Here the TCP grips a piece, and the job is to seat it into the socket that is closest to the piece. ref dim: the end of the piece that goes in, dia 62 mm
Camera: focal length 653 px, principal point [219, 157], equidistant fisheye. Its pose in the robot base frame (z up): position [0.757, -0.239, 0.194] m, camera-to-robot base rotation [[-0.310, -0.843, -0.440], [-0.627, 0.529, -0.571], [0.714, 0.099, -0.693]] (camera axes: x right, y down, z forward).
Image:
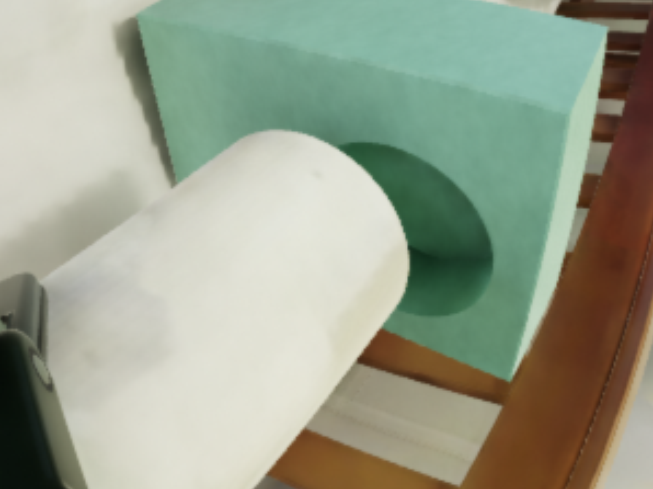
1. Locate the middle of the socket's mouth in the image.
[392, 236]
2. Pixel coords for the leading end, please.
[304, 235]
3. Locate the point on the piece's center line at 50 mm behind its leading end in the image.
[184, 349]
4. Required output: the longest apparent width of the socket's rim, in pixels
214 px
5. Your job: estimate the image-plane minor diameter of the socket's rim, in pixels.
143 px
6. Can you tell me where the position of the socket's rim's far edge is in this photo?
[349, 281]
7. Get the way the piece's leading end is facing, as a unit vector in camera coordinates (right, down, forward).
[0.61, -0.43, 0.66]
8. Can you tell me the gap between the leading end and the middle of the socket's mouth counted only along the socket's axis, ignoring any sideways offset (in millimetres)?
21 mm
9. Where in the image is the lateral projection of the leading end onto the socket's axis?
[356, 283]
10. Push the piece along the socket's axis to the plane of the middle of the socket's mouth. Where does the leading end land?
[345, 191]
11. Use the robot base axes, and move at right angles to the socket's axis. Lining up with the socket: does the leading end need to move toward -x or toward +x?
-x
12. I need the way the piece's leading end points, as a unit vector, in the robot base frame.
[-0.12, -0.99, -0.06]
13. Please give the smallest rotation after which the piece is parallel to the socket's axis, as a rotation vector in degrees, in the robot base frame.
[-4, 0, 7]
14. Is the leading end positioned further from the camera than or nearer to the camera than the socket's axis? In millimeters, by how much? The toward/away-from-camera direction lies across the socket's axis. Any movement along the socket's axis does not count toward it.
Nearer, 2 mm
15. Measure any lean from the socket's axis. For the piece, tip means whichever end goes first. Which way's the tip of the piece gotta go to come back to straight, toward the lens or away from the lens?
Toward
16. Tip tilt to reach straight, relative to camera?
7° toward the camera.
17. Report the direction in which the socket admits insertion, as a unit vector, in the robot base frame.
[0.00, -1.00, 0.00]
